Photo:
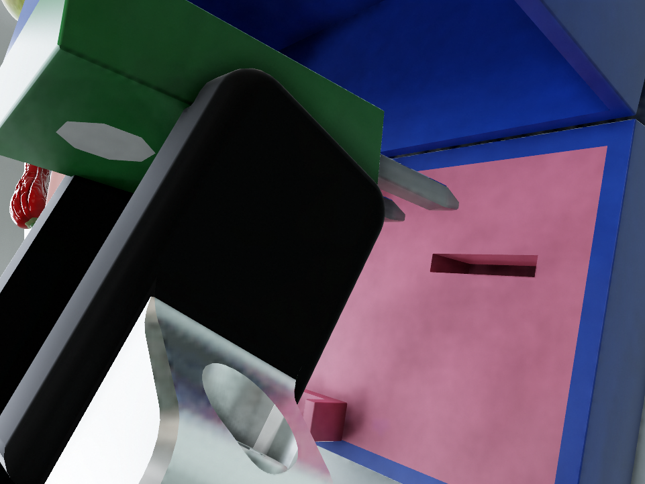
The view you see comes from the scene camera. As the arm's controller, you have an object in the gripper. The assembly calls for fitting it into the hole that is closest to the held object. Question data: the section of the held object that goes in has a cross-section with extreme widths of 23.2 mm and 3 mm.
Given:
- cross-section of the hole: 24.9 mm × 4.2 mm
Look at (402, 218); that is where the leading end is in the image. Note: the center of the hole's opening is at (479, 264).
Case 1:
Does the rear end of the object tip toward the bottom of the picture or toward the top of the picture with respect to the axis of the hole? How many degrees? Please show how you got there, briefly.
Leading end at (402, 218)
50 mm back along its center line: (63, 81)
If it were straight, that would be at (57, 107)
The difference has a component of 26.0 px toward the top of the picture
At about 10.4 px/mm, that's 26.0 / 10.4 = 2.5 mm
Its rear end leans asin(2.5 / 50) = 3° that way, so its leading end points toward the bottom of the picture
So: 3 deg up
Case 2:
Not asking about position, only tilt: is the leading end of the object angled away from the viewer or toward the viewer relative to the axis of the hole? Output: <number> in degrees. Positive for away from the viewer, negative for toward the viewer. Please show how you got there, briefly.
If it were straight, the object would be seen about 46° from end-on
It's seen about 46° from end-on
Its rear end leans 46 - 46 = 0°
So: 0
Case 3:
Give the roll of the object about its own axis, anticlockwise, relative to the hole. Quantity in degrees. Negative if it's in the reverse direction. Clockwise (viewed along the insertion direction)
8
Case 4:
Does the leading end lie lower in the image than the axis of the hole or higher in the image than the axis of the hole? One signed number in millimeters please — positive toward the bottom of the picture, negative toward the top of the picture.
-3.8
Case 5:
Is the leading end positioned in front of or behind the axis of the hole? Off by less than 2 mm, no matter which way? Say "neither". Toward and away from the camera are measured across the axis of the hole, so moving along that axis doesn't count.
In front
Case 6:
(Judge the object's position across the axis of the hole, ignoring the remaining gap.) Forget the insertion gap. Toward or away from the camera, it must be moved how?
Away from the camera
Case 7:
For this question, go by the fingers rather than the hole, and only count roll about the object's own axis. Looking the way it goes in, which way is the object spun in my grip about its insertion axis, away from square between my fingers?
Counterclockwise
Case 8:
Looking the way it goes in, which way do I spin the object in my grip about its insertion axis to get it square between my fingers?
Clockwise
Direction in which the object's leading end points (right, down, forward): [0.76, 0.16, 0.64]
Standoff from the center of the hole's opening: 29.8 mm
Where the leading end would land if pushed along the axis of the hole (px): (512, 253)
